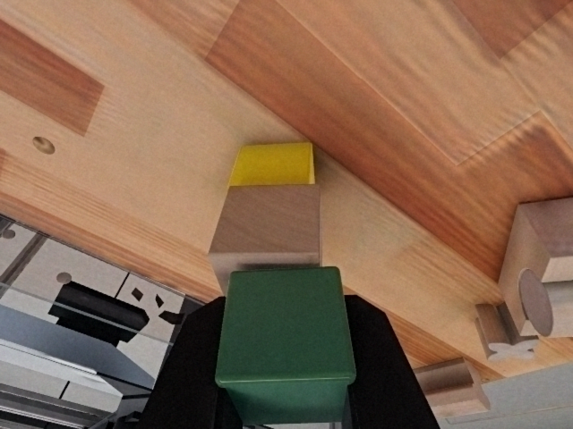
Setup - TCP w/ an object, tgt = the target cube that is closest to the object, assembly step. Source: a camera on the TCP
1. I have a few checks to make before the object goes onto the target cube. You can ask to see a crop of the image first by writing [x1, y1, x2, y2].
[190, 189, 430, 429]
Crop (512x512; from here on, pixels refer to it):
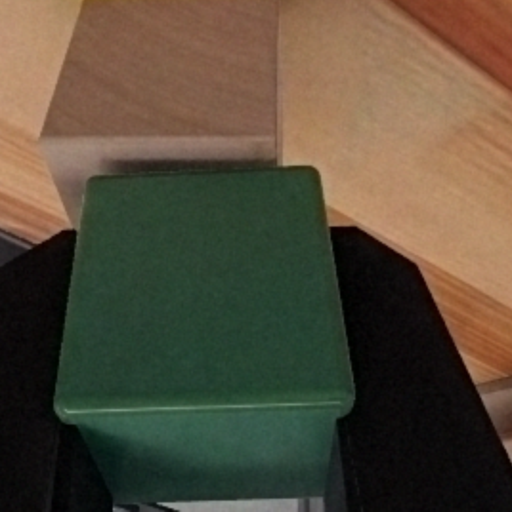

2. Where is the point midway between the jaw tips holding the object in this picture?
[209, 277]

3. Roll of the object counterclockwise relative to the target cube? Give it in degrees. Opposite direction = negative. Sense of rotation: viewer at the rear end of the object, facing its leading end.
-2

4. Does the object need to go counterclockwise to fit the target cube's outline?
Yes

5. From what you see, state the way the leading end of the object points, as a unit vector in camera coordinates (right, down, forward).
[-0.01, -0.68, 0.73]

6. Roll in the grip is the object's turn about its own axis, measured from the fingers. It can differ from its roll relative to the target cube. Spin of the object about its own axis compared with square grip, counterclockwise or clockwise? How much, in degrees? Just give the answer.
0°

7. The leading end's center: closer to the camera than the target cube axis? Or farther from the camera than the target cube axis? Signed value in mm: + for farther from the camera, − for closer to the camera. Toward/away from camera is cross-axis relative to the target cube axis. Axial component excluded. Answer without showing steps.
2

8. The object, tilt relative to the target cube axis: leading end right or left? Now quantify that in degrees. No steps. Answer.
Left, 5°

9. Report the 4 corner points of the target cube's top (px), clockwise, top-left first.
[35, 142], [277, 142], [283, 268], [84, 263]

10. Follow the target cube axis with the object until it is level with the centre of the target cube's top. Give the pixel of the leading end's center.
[209, 222]

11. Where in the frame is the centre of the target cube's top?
[169, 210]

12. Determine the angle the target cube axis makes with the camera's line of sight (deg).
57°

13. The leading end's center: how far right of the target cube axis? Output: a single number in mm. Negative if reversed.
6

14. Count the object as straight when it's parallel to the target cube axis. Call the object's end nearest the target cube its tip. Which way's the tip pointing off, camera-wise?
Away from the camera.

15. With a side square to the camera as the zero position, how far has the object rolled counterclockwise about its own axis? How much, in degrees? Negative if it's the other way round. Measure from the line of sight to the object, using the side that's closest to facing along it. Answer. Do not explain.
3

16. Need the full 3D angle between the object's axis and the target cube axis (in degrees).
5°
